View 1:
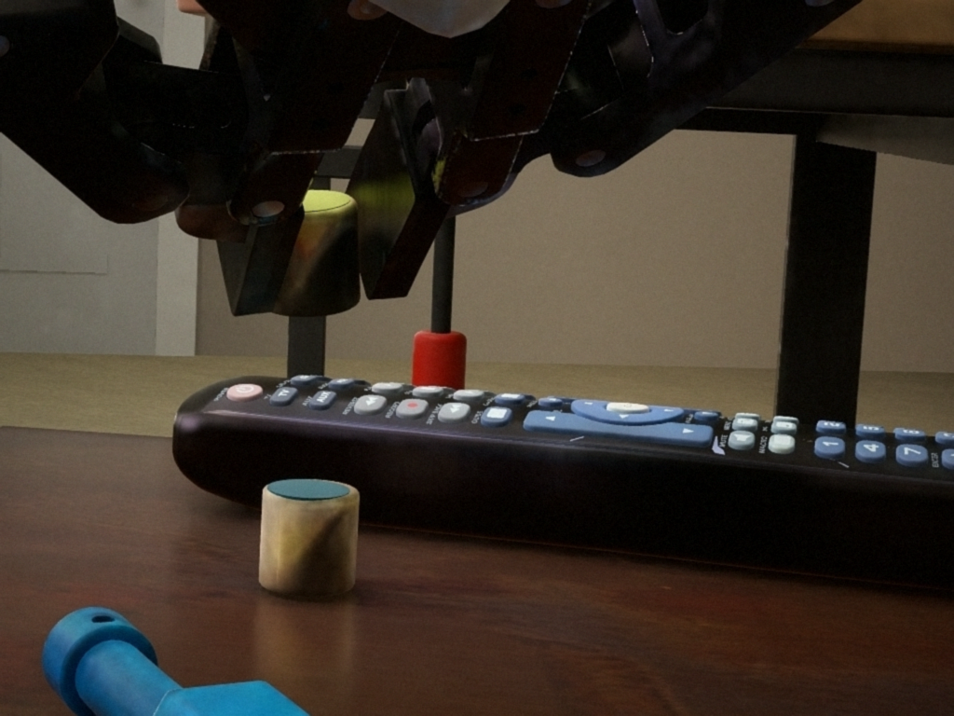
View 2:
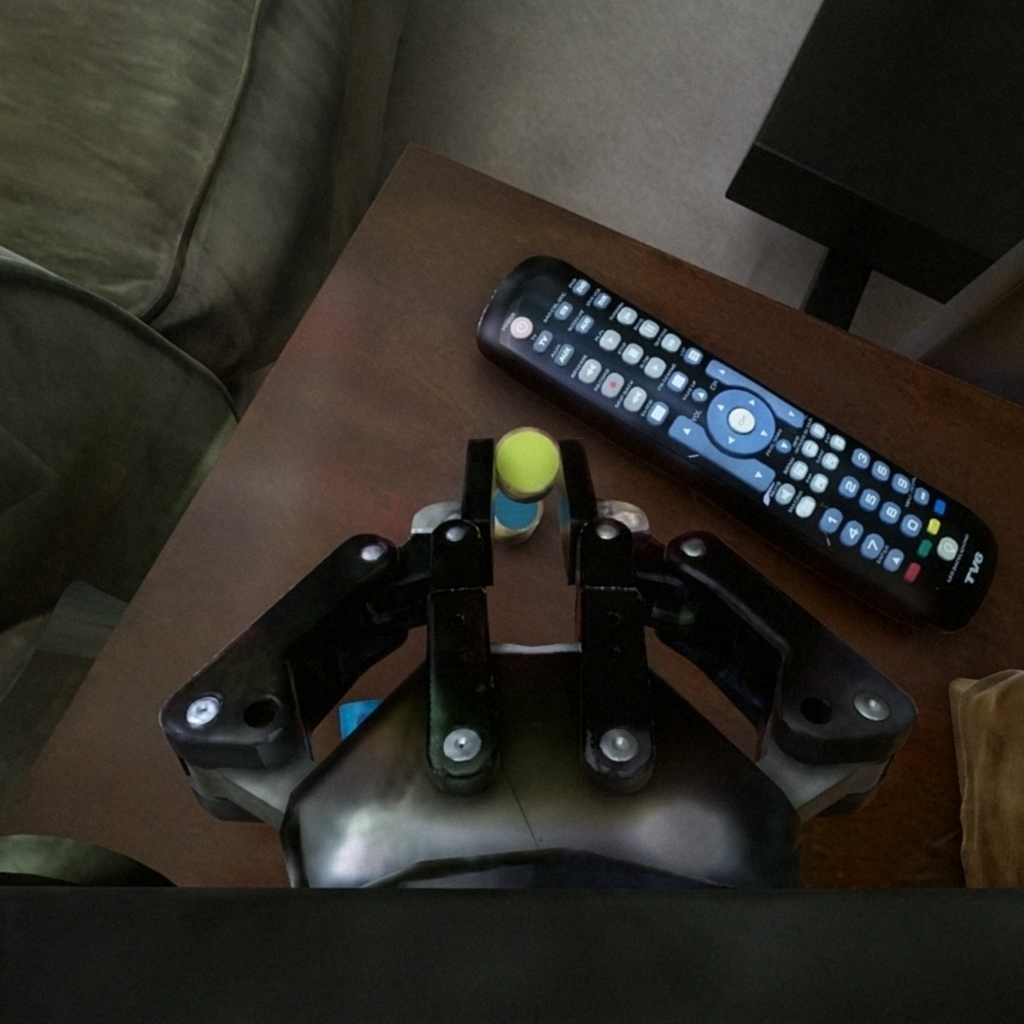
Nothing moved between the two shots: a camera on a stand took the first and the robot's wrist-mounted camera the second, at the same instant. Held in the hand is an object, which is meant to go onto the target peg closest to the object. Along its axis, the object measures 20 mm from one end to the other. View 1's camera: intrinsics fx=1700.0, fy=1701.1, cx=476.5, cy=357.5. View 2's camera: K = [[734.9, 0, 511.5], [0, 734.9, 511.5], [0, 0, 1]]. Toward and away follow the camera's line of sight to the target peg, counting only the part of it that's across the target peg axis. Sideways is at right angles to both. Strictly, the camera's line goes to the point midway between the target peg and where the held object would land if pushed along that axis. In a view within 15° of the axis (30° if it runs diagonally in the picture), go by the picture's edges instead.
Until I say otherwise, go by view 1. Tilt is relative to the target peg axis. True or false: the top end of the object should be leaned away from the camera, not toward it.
True
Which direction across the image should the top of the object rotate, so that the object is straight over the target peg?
Right
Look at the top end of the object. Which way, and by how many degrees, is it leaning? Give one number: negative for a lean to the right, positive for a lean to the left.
+5°
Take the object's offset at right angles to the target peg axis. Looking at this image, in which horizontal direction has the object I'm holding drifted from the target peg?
To the left.
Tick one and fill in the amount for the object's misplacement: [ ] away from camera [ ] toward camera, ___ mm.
Toward camera, 2.8 mm
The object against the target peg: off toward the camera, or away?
toward the camera
